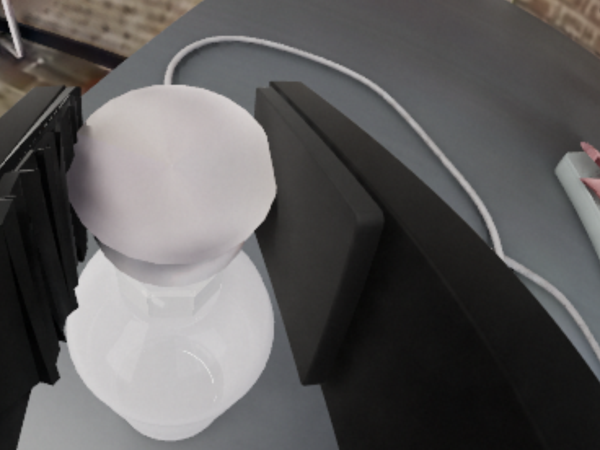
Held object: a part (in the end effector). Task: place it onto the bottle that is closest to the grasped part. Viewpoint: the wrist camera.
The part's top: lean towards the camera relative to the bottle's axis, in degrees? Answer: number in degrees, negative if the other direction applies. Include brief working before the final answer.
Bottom at x=170, y=209
10 mm back along its center line: x=171, y=182
If it were straight, that would be at x=170, y=176
The difference has a component of 5.6 px closer to the camera
At about 4.49 px/mm, that's 5.6 / 4.49 = 1.2 mm
Its top leans asin(1.2 / 10) = 7° that way, so its bottom points farther from the camera
Final answer: 7
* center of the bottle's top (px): x=169, y=246
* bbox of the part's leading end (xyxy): [90, 143, 251, 287]
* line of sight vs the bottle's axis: 29 deg
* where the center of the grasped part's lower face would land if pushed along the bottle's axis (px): x=171, y=246
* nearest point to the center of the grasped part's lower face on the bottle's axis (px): x=168, y=208
